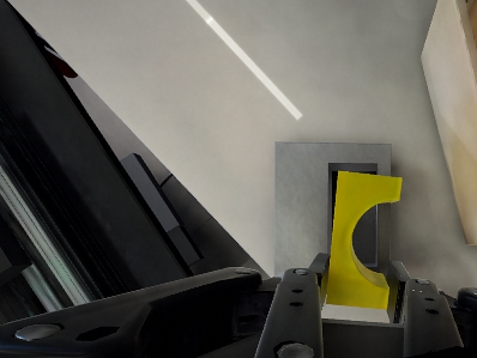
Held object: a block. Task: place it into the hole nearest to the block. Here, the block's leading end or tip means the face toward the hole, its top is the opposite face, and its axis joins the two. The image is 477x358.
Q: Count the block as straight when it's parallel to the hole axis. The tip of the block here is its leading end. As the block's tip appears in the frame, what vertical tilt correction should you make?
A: Tip tilted down

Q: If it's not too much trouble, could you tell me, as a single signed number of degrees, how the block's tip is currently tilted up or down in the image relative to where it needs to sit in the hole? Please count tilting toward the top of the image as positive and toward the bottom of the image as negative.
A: +5°

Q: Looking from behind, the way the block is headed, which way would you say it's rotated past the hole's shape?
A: Clockwise.

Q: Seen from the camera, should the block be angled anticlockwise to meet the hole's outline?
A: Yes

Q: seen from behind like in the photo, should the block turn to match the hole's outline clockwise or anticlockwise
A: anticlockwise

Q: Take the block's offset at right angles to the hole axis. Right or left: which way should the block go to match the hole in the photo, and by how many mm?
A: Left, 5.7 mm

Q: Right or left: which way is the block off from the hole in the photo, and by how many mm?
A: Right, 5.7 mm

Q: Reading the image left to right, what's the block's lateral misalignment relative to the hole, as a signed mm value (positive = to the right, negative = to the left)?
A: +5.7 mm

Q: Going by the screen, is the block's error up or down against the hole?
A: The error is down on the screen.

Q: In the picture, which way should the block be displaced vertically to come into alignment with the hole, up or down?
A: Up
